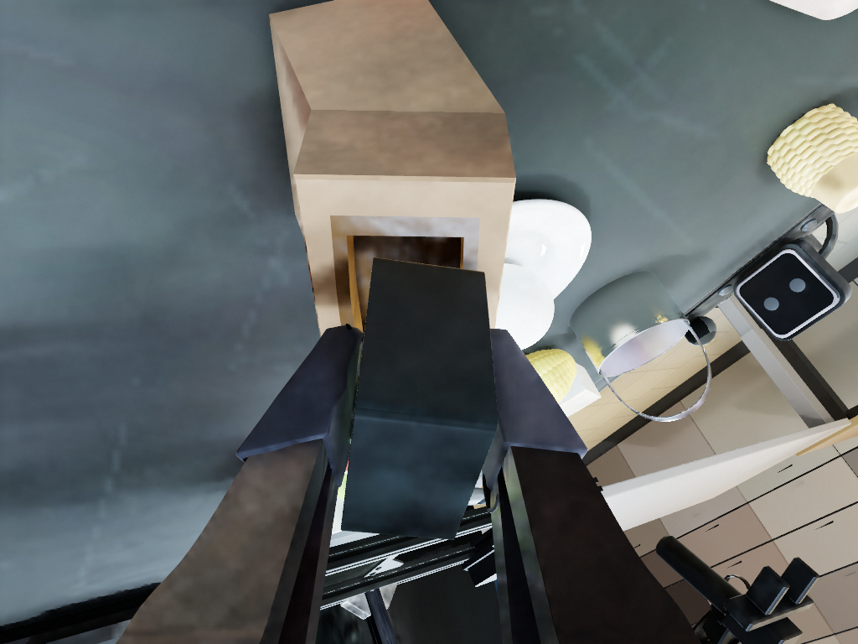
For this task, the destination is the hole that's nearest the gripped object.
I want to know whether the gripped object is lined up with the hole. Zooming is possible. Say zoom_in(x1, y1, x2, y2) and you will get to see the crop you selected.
zoom_in(250, 140, 630, 520)
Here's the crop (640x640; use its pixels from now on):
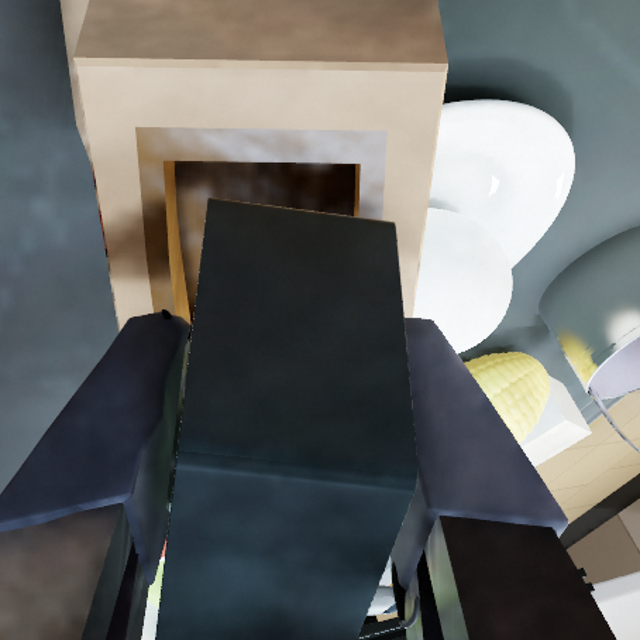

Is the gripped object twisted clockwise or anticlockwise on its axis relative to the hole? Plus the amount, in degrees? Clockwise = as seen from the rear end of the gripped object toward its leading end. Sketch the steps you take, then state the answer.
Across its leading end, its midline runs from [194, 309] to [362, 329]
Matched to the hole, that would run from [194, 318] to [364, 321]
So it's rolled about 8° clockwise
So: Clockwise, 8°

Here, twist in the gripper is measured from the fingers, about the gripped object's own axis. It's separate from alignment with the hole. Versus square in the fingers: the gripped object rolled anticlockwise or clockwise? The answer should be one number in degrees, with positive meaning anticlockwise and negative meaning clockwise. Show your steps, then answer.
Across its leading end, its midline runs from [194, 309] to [362, 329]
Square in the fingers, that would run from [194, 316] to [363, 322]
So it's rolled about 7° clockwise
So: -7

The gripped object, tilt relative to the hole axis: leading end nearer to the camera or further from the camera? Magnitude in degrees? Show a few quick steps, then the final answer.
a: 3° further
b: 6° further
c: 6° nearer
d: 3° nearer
Leading end at [279, 319]
30 mm back along its center line: [272, 525]
If it were straight, that would be at [273, 533]
The difference has a component of 7.8 px nearer to the camera
At about 5.19 px/mm, that's 7.8 / 5.19 = 1.5 mm
Its rear end leans asin(1.5 / 30) = 3° that way, so its leading end points further from the camera
So: a

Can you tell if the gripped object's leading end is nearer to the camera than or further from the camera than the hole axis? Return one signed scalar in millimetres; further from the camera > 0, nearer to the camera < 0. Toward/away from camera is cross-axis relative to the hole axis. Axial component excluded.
1.6

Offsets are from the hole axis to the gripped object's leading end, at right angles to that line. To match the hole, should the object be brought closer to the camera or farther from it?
Closer

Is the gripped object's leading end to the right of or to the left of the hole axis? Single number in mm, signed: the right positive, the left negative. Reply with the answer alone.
2.1

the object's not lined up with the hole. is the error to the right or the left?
to the right

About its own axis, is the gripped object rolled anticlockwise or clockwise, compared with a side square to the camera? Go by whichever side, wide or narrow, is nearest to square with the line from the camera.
Clockwise

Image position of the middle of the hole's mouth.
[263, 282]

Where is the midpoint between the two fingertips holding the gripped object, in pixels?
[280, 391]

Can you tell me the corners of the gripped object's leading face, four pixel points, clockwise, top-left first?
[208, 190], [394, 215], [336, 423], [182, 406]

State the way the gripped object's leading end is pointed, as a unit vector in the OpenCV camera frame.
[0.01, -0.69, 0.73]

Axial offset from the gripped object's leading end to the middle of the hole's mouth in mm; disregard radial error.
4.9 mm

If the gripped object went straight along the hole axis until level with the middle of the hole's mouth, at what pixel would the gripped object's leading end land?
[279, 291]
